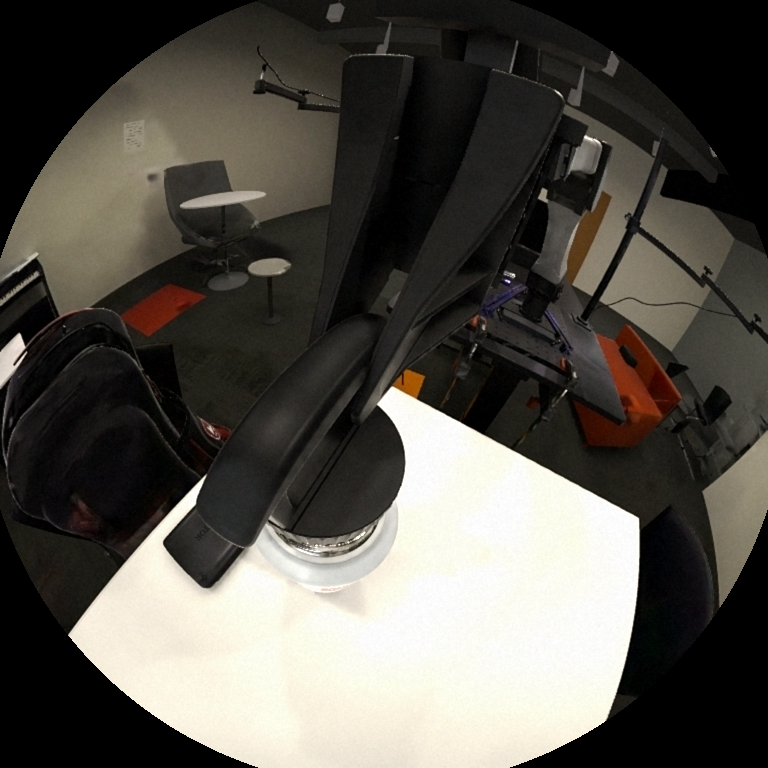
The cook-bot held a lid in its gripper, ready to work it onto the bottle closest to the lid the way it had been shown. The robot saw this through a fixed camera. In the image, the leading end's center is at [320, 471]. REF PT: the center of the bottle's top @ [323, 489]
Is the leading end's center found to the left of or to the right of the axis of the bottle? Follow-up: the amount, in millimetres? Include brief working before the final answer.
Leading end at [320, 471], bottle at [323, 489]
Gap along the axis ≈ 10.7 mm
Pushed straight on, it lands at [320, 480]
Its miss has a component of 3.6 px to the left
Scale that way ≈ 2.08 px/mm
Offset = 3.6 / 2.08 = 1.7 mm
=> Left, 1.7 mm
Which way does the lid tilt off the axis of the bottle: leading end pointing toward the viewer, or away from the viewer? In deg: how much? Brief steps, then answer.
Leading end at [320, 471]
50 mm back along its center line: [318, 405]
If it were straight, that would be at [321, 399]
The difference has a component of 5.4 px toward the viewer
At about 2.54 px/mm, that's 5.4 / 2.54 = 2.1 mm
Its back end leans asin(2.1 / 50) = 2° that way, so its leading end points away from the viewer
=> Away, 2 degrees
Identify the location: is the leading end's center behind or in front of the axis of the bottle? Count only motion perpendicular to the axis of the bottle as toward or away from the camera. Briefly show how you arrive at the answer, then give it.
Leading end at [320, 471], bottle at [323, 489]
Gap along the axis ≈ 10.7 mm
Pushed straight on, it lands at [320, 480]
Its miss has a component of 8.3 px away from the viewer
Scale that way ≈ 1.89 px/mm
Offset = 8.3 / 1.89 = 4.4 mm
=> Behind
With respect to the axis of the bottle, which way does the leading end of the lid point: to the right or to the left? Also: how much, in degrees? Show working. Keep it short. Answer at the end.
Leading end at [320, 471]
50 mm back along its center line: [318, 405]
If it were straight, that would be at [321, 399]
The difference has a component of 2.7 px to the left
At about 3.27 px/mm, that's 2.7 / 3.27 = 0.8 mm
Its back end leans asin(0.8 / 50) = 1° that way, so its leading end points to the right
=> Right, 1 degree
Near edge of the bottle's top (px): [324, 549]
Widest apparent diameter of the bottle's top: 121 px
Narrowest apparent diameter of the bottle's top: 110 px
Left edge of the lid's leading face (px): [246, 466]
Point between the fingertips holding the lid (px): [332, 407]
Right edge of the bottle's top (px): [384, 489]
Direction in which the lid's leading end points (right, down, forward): [-0.18, 0.66, 0.73]
